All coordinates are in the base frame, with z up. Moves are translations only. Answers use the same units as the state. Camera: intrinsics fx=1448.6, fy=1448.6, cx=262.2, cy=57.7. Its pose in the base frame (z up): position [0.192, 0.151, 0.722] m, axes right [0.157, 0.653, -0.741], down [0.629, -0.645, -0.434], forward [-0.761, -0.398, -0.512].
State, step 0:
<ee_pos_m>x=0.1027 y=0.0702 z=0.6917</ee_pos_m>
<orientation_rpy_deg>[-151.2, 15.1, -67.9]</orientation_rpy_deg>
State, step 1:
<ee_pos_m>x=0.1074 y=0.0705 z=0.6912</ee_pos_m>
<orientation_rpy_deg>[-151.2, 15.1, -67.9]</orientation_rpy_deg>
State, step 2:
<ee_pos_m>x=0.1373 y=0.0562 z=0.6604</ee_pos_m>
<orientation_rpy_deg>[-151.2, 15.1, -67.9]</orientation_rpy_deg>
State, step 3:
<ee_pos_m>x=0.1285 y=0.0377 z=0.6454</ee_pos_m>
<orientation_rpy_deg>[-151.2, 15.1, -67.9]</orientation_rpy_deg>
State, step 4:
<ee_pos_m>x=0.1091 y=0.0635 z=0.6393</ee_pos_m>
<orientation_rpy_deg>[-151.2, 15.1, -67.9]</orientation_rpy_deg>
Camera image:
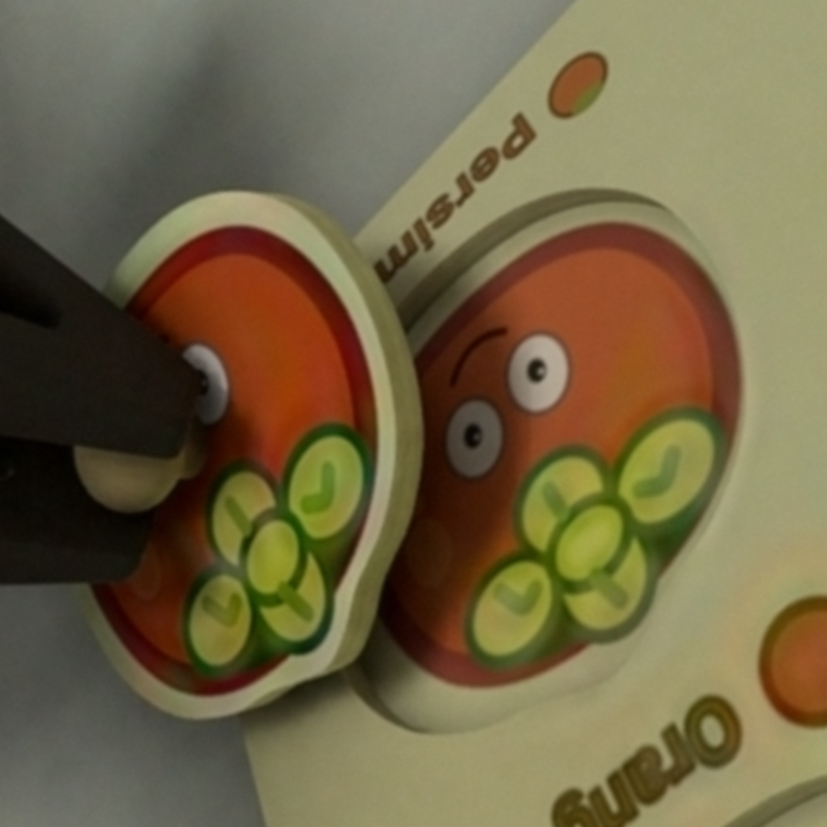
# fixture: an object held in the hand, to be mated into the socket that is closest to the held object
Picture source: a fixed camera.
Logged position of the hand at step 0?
x=0.1027 y=0.0702 z=0.6917

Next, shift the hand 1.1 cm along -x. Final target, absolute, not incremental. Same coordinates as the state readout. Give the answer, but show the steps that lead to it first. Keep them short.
Now at x=0.1091 y=0.0635 z=0.6393
Move by x=-0.0110 y=0.0000 z=0.0000
x: 0.1091 - 0.0110 = 0.0981
y: 0.0635 + 0.0000 = 0.0635
z: 0.6393 + 0.0000 = 0.6393
Final answer: x=0.0981 y=0.0635 z=0.6393

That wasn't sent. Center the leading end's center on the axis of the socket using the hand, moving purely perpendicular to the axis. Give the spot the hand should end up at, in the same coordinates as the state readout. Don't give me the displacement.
x=0.1180 y=0.0858 z=0.6393
